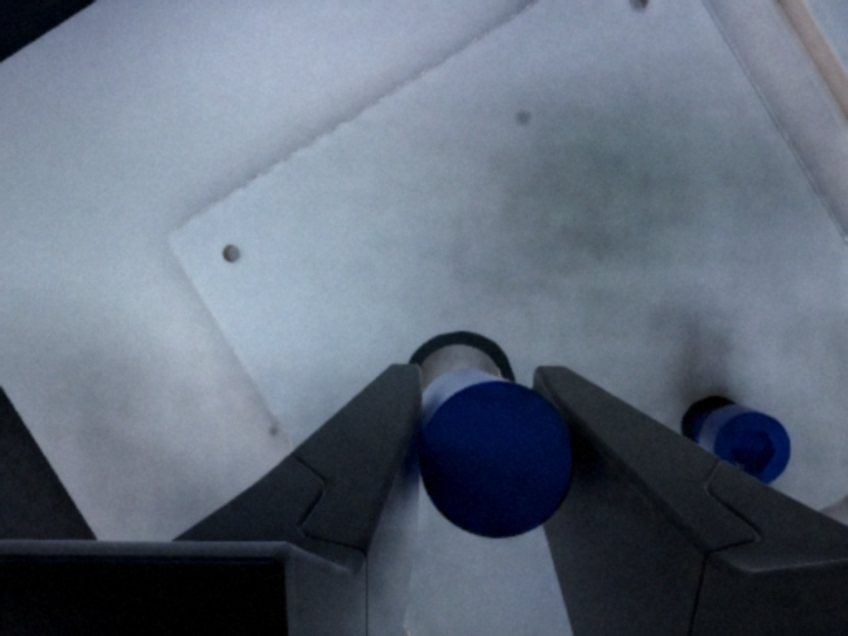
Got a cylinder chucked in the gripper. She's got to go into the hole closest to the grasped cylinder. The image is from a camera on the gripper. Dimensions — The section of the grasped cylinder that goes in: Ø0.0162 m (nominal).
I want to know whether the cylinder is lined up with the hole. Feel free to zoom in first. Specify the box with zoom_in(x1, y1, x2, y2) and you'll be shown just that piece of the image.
zoom_in(320, 280, 590, 550)
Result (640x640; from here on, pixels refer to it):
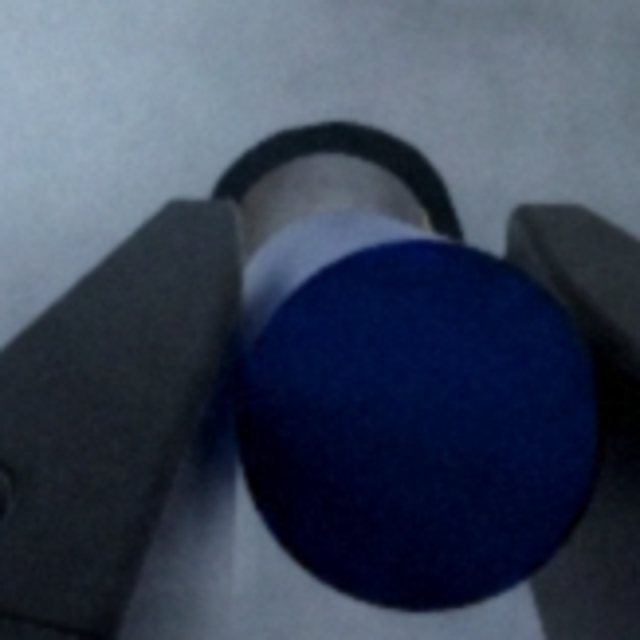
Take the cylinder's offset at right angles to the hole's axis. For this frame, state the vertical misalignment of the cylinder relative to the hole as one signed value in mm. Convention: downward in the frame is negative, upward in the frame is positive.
-1.8 mm
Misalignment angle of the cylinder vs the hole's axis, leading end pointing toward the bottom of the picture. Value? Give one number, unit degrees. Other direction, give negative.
+5.1
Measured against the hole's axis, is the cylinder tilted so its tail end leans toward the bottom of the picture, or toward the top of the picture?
up
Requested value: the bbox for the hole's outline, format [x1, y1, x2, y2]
[223, 153, 434, 364]
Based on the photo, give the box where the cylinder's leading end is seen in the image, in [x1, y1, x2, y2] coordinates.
[231, 209, 460, 440]
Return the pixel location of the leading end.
(346, 324)
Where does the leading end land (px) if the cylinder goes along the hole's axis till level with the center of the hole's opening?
(339, 281)
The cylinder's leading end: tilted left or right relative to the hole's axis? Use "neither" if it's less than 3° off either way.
neither
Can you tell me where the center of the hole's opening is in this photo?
(329, 259)
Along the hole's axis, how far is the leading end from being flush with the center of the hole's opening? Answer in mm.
Can't tell exactly when looking along the axis: roughly 8 to 24 mm. A look from the side would help.
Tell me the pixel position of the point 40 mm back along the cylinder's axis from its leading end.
(398, 394)
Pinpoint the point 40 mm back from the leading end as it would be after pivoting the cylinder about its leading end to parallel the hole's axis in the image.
(367, 467)
